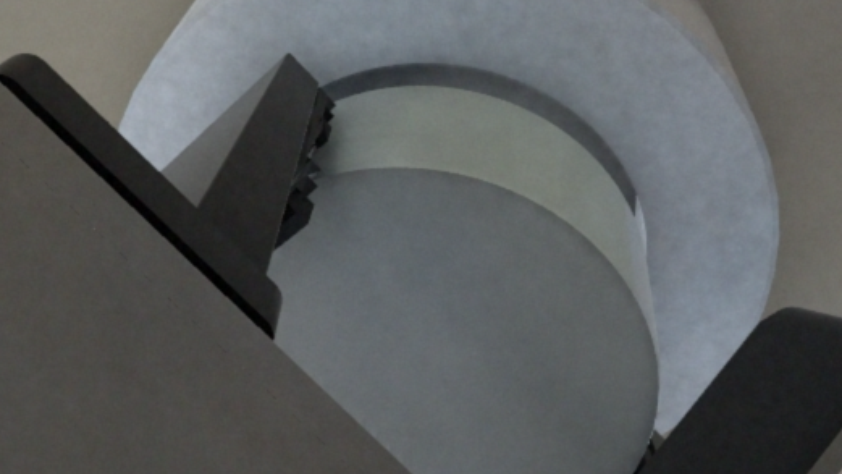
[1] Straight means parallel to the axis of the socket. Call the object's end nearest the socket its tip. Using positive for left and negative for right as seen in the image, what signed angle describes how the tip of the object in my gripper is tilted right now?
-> -2°
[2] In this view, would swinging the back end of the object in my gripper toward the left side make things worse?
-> Yes
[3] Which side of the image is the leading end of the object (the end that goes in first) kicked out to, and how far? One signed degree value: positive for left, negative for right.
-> -2°
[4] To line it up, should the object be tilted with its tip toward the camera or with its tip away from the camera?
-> Tilt it 4° with its tip toward the camera.
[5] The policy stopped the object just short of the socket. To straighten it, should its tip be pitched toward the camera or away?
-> Its tip should be pitched toward the camera.
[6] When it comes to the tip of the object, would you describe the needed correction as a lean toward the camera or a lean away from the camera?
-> Toward
